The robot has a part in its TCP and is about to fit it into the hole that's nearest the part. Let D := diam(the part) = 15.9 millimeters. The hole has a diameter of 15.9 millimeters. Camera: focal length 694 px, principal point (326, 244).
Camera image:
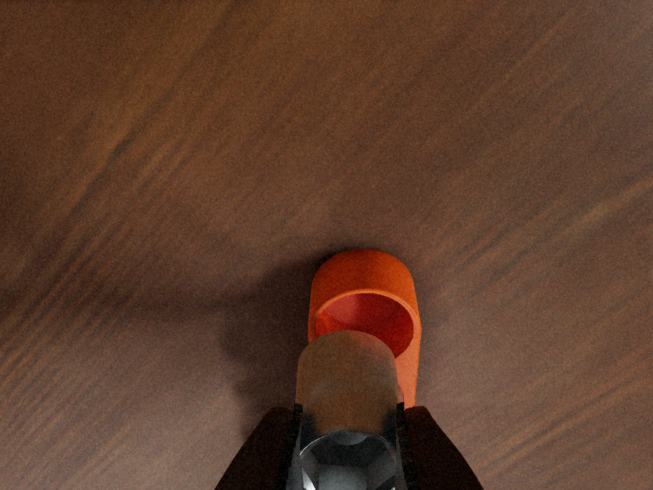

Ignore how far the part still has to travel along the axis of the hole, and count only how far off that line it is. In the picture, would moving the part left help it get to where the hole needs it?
No

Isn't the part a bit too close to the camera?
No

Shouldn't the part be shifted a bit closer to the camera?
Yes

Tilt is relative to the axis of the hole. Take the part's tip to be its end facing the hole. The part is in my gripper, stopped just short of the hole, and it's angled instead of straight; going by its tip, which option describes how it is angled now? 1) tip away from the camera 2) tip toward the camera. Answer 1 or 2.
1
